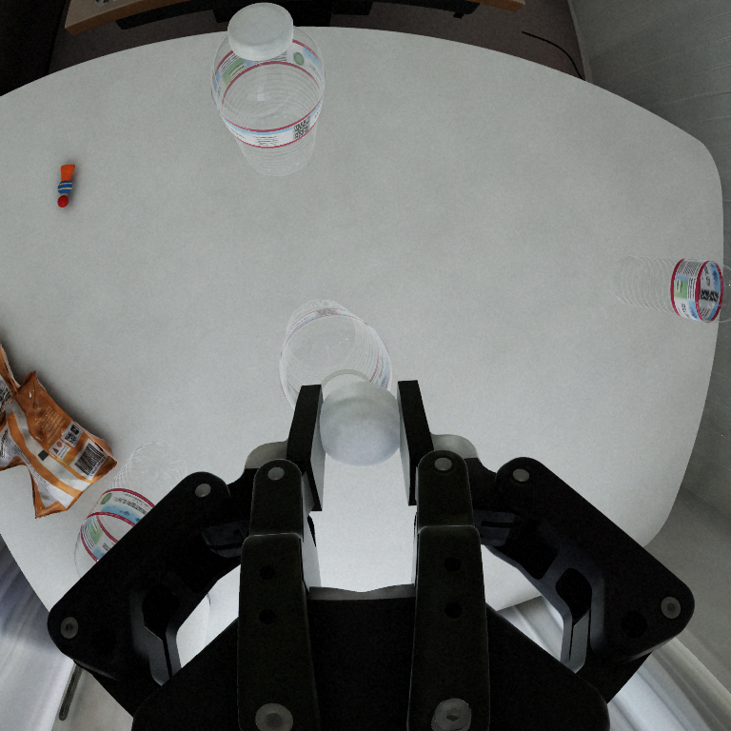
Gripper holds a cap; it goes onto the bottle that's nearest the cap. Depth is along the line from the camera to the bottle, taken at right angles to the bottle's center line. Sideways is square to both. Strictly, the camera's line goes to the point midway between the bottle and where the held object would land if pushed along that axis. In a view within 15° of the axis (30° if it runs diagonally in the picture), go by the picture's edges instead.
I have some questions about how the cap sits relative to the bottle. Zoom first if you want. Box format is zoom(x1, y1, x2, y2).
zoom(260, 300, 430, 470)
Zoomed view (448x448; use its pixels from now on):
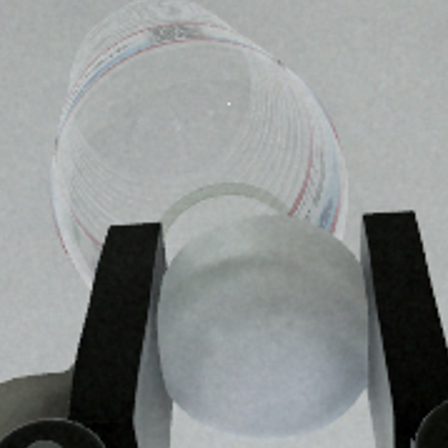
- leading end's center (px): (265, 311)
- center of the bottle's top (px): (237, 283)
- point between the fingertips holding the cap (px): (262, 276)
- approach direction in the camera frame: [-0.19, -0.26, 0.95]
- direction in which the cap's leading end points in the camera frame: [-0.01, -0.36, 0.93]
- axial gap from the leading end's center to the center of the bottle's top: 28.5 mm
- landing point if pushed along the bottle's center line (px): (233, 240)
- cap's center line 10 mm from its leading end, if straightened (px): (279, 343)
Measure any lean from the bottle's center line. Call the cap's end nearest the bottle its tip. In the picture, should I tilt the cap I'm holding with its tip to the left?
Yes
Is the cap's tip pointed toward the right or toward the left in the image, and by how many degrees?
Toward the right, 12°
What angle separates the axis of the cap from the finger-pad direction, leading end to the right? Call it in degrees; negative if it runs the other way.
+1
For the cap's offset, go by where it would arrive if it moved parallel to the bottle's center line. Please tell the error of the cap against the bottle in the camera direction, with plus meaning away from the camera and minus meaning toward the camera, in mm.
-7.1 mm
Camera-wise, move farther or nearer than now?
Farther
